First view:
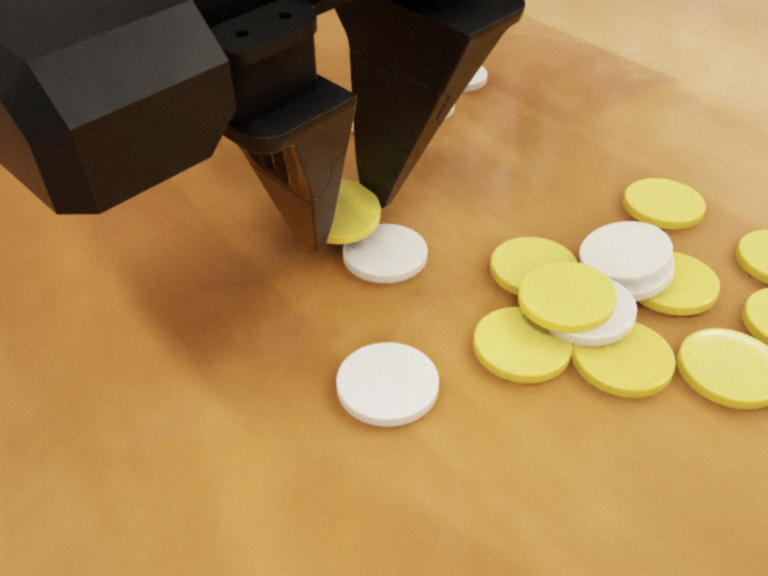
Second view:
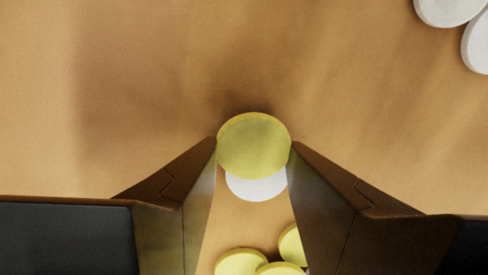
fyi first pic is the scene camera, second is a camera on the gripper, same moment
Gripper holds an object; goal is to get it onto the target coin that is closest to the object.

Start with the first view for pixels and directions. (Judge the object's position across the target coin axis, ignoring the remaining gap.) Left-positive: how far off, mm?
15 mm

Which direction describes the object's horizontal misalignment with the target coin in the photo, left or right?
Left

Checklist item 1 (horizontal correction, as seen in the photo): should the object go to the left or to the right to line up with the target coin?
Right

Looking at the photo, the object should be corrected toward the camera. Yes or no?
Yes

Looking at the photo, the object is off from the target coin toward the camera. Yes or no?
No

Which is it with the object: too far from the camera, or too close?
Too far from the camera, 9 mm.

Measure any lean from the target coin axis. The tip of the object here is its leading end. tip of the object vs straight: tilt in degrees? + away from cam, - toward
+9°

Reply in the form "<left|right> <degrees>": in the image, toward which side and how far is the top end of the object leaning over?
right 4
